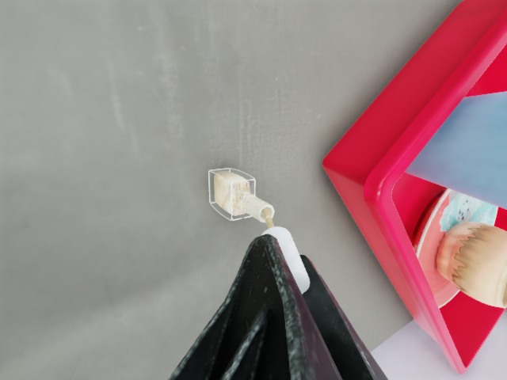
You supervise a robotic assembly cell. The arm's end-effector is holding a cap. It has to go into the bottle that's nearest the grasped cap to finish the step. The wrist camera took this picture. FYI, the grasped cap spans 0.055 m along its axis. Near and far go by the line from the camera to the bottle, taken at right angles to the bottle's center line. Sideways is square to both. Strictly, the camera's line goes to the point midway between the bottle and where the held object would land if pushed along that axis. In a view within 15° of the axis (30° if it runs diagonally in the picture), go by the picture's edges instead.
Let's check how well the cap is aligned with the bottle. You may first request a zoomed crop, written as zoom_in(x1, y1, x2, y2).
zoom_in(230, 180, 330, 280)
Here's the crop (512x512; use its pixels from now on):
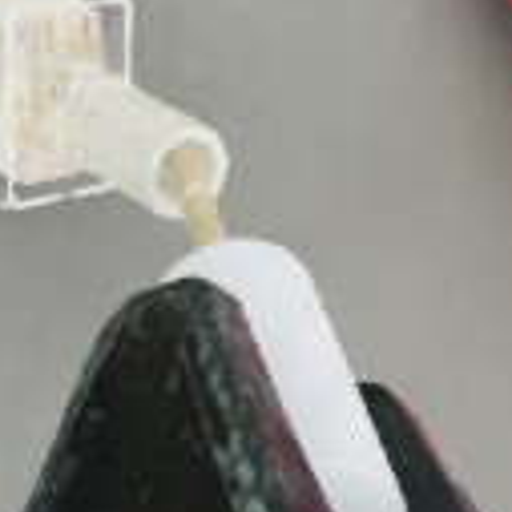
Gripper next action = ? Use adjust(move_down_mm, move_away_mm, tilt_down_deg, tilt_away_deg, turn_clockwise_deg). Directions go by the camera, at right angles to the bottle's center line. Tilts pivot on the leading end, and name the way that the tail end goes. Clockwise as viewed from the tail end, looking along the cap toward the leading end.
adjust(1.7, 5.6, -21, 13, 0)
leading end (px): [180, 151]
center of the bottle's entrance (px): [186, 173]
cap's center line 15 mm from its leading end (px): [207, 231]
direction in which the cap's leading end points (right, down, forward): [-0.13, -0.46, 0.88]
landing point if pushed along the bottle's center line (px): [160, 139]
